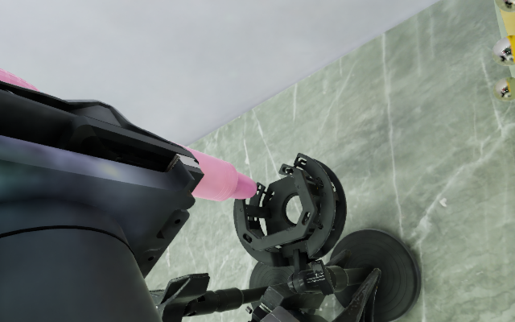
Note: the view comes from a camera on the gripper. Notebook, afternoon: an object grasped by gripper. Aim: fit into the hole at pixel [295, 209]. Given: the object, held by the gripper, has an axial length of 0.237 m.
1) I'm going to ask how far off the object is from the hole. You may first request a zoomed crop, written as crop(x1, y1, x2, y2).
crop(190, 120, 360, 290)
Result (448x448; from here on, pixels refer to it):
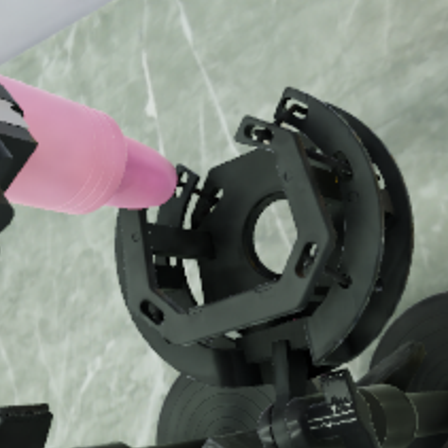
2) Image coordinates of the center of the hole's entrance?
x=279, y=236
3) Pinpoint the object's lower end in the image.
x=158, y=182
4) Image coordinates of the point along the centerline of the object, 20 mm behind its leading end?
x=120, y=171
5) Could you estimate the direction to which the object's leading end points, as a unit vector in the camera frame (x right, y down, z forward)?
[0.59, 0.23, 0.77]
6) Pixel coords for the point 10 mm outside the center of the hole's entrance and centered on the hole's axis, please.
x=265, y=233
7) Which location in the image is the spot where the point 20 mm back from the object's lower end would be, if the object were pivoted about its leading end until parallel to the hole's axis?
x=120, y=172
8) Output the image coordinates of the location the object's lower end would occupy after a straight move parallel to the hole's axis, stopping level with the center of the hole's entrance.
x=243, y=204
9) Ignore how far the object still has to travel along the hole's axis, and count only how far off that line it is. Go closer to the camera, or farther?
Closer.
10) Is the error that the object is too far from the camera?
Yes
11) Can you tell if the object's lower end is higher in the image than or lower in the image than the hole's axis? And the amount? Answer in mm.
8.5 mm higher
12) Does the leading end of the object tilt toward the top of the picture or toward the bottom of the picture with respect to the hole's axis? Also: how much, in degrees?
1° down
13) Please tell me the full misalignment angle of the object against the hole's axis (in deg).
1
